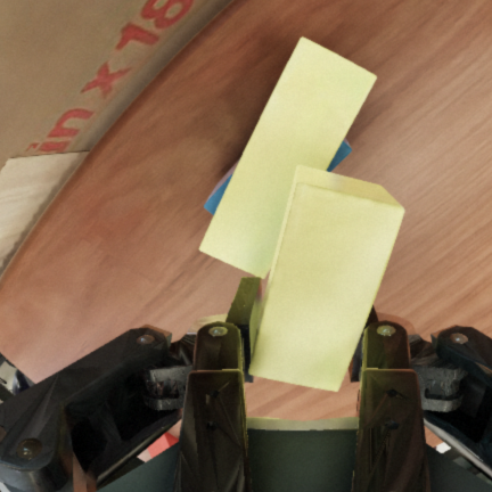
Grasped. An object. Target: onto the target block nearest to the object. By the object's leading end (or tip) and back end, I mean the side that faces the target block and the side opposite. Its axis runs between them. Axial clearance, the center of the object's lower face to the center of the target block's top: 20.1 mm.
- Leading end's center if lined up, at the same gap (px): x=278, y=188
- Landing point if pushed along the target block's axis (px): x=314, y=234
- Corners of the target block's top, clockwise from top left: x=301, y=34, x=379, y=76, x=264, y=281, x=197, y=250
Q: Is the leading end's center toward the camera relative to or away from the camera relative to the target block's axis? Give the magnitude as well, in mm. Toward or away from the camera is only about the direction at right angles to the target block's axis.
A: Away, 25.6 mm
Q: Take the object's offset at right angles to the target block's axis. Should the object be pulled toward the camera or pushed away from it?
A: pulled
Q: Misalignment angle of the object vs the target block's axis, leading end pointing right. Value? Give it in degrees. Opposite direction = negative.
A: 0.4
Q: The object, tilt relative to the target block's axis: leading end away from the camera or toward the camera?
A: Away
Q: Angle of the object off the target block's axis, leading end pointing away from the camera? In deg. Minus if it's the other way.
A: 7.8
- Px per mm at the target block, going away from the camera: 2.7
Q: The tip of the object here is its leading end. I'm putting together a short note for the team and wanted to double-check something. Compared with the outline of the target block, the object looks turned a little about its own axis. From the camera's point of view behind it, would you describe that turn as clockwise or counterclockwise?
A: Counterclockwise
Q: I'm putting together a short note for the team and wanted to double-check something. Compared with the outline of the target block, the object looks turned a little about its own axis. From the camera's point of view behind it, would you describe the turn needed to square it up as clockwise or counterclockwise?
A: Clockwise
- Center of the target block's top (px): x=280, y=169
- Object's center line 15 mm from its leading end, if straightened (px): x=318, y=285
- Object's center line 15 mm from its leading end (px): x=318, y=279
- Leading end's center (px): x=316, y=260
